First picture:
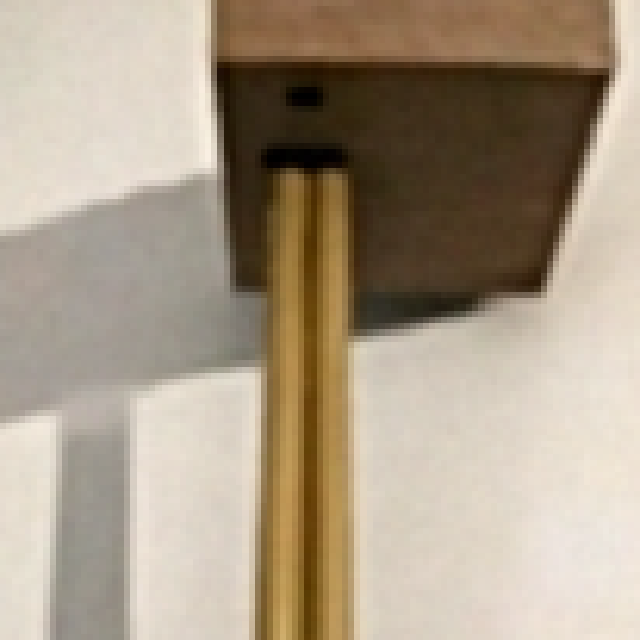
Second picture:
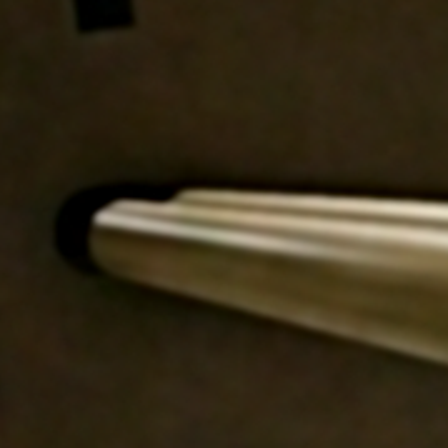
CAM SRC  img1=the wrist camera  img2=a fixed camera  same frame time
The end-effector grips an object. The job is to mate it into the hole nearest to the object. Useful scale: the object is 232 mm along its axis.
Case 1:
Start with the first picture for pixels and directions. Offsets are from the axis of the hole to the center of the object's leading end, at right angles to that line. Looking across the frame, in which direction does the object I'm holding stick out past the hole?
To the right.
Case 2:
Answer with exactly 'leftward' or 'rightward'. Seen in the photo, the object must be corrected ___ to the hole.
leftward
